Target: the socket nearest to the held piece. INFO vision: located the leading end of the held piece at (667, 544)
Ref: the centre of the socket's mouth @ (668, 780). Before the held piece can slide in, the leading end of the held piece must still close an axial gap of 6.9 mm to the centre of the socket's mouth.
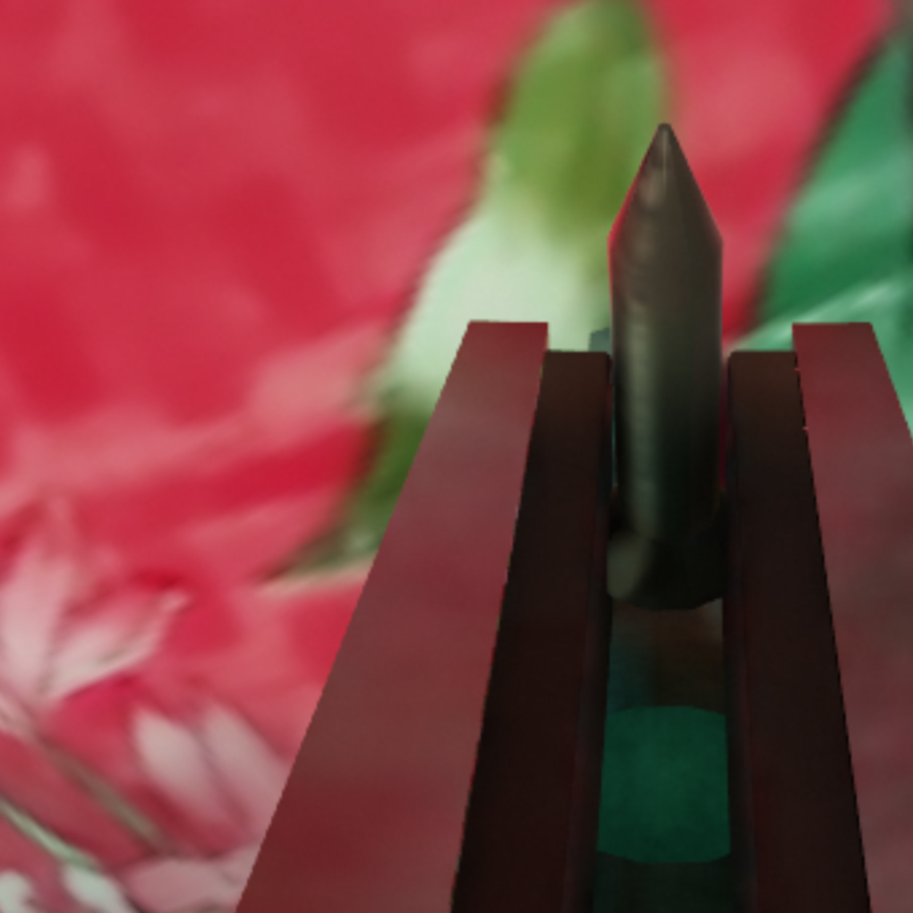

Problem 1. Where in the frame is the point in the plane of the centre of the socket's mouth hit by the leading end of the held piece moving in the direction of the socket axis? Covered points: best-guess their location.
(666, 664)

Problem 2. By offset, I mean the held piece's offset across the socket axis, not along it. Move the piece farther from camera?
No

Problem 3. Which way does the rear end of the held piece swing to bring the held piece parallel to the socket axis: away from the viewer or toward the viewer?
Away

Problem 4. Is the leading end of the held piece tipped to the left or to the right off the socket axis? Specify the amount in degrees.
1° right

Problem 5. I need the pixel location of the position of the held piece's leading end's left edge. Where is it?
(579, 543)

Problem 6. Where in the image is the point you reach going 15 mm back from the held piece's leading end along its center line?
(665, 308)

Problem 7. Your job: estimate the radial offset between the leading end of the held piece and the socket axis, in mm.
9.3
